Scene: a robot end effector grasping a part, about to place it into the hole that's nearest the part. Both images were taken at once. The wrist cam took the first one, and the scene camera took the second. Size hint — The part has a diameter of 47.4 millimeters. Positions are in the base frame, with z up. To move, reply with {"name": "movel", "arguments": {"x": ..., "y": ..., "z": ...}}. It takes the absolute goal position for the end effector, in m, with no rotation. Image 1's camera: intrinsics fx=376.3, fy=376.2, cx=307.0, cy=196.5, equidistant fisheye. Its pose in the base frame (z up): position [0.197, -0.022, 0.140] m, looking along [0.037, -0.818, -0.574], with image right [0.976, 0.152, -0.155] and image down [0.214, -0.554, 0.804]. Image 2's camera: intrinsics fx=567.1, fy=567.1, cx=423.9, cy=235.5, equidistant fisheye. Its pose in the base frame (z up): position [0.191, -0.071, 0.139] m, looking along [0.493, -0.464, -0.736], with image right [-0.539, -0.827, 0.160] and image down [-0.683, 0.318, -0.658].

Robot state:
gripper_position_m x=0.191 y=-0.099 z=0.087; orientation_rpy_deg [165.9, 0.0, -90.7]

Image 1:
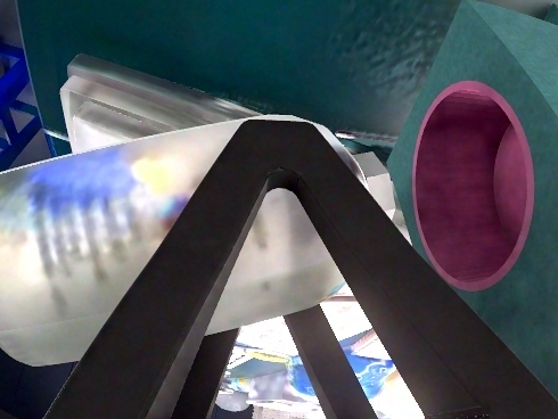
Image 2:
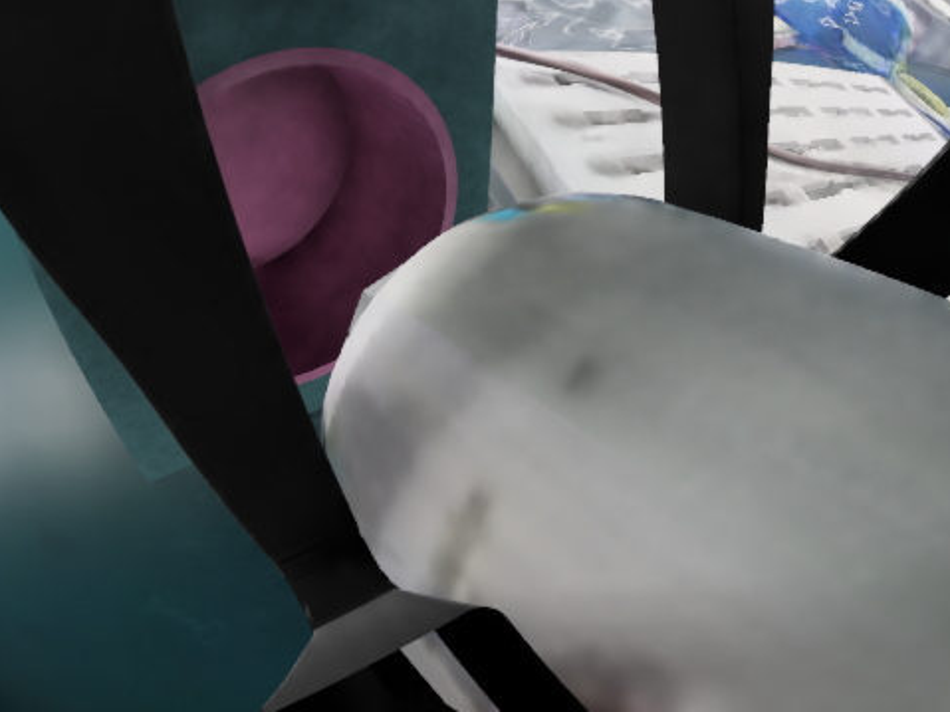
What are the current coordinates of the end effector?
x=0.191 y=-0.099 z=0.087

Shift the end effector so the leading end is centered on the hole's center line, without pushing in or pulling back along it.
{"name": "movel", "arguments": {"x": 0.192, "y": -0.094, "z": 0.089}}

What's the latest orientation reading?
[165.9, 0.0, -90.7]
